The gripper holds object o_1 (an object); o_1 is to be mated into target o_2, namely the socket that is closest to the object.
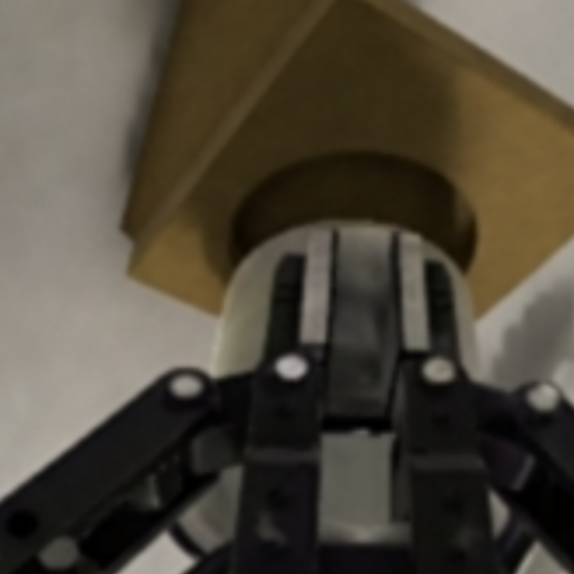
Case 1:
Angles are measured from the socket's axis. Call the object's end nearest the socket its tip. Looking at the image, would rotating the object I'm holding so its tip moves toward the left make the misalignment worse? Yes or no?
No

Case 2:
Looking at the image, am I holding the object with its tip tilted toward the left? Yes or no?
No

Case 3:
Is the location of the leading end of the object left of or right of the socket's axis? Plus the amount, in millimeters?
left, 2 mm

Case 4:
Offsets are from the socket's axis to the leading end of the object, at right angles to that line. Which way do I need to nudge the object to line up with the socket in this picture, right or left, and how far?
Right, 2 mm

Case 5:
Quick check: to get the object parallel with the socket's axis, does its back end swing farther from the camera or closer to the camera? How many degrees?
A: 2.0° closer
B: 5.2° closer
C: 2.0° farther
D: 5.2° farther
D

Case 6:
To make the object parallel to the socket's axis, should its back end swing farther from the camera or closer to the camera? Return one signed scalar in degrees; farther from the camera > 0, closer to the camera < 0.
5.2

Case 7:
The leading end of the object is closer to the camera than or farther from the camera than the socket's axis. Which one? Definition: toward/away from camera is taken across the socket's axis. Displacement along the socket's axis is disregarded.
farther

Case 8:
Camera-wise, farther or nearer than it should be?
Farther
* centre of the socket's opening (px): [352, 249]
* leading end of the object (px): [348, 309]
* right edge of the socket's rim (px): [477, 242]
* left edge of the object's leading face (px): [231, 309]
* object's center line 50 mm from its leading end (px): [344, 431]
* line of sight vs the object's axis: 44.3°
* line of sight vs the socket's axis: 45.1°
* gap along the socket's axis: 10 mm
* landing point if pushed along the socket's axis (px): [347, 287]
